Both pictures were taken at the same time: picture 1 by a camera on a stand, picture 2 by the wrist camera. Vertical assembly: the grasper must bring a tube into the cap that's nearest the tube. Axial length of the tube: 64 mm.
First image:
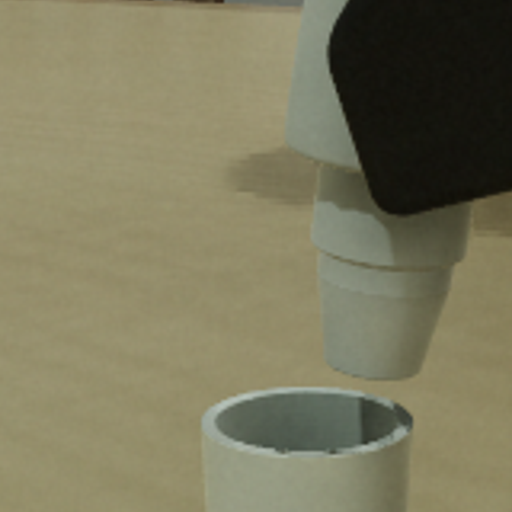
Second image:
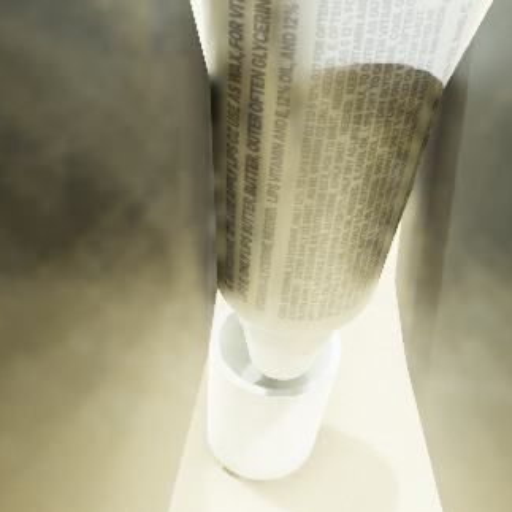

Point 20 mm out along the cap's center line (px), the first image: (304, 143)
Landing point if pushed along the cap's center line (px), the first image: (371, 420)
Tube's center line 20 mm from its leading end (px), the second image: (301, 239)
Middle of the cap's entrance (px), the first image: (305, 420)
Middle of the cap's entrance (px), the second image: (275, 343)
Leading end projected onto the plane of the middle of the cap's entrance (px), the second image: (277, 375)
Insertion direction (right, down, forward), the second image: [-0.09, 0.62, 0.78]

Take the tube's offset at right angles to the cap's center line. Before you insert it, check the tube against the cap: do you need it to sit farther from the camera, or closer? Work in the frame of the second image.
Farther

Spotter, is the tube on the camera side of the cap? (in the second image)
Yes
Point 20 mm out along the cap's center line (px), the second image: (299, 216)
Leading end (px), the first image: (371, 370)
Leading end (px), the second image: (281, 354)

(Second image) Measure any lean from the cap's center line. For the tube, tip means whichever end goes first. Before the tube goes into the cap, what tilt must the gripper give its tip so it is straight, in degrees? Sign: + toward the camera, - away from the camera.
+7°

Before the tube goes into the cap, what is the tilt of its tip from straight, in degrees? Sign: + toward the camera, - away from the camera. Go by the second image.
-7°

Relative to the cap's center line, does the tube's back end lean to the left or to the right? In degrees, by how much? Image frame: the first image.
6° right

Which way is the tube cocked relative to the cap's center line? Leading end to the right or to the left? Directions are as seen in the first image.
Left
